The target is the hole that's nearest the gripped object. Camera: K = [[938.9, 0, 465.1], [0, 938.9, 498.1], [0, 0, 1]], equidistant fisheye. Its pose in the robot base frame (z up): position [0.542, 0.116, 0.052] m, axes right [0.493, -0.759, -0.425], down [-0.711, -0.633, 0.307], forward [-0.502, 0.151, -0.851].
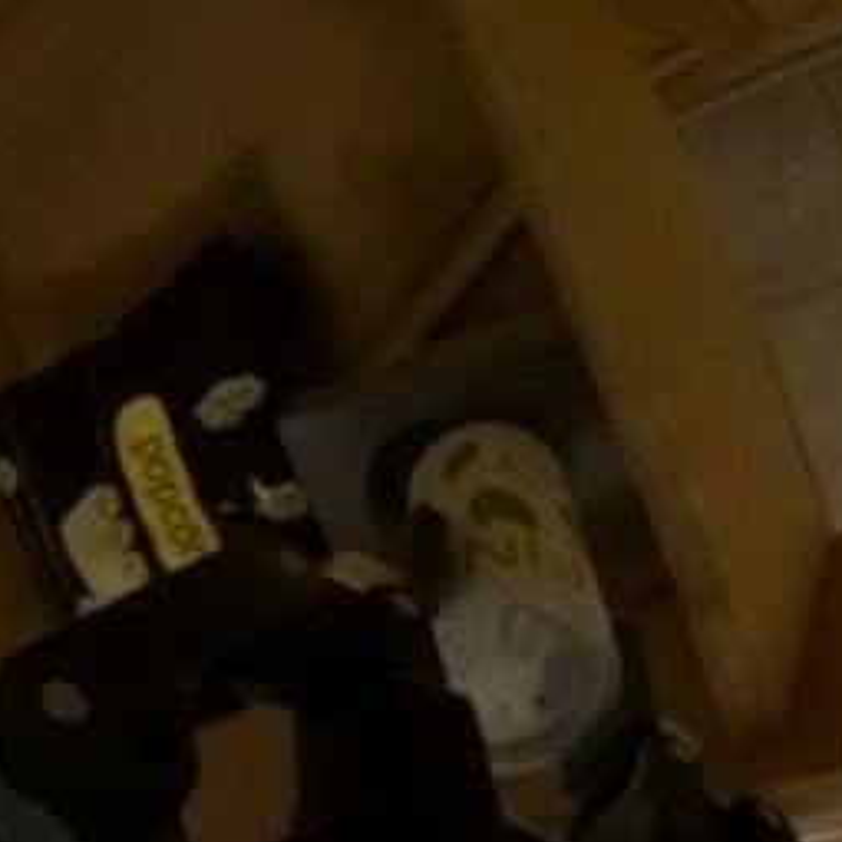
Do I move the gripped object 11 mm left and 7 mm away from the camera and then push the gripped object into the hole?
Not yet. Tilt the gripped object's back end 5° left and 5° away from the camera, pivoting on its leading end. Then make that move, and guide it straight in.

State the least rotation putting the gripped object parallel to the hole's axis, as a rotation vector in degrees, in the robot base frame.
[-3, -6, -2]

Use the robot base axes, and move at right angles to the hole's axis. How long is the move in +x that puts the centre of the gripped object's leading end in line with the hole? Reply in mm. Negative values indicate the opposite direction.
-11

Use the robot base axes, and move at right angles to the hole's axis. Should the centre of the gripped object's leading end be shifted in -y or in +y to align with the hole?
+y

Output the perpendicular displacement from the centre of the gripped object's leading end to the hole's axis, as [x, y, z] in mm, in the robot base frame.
[-10.9, 7.0, 3.8]
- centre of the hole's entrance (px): (444, 494)
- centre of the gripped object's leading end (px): (487, 493)
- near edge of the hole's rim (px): (457, 419)
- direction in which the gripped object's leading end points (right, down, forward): [-0.02, -0.38, 0.93]
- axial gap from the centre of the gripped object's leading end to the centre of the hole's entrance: 10 mm
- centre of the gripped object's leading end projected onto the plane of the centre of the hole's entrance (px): (489, 478)
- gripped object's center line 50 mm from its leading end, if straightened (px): (474, 592)
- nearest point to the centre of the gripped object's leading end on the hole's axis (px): (441, 510)
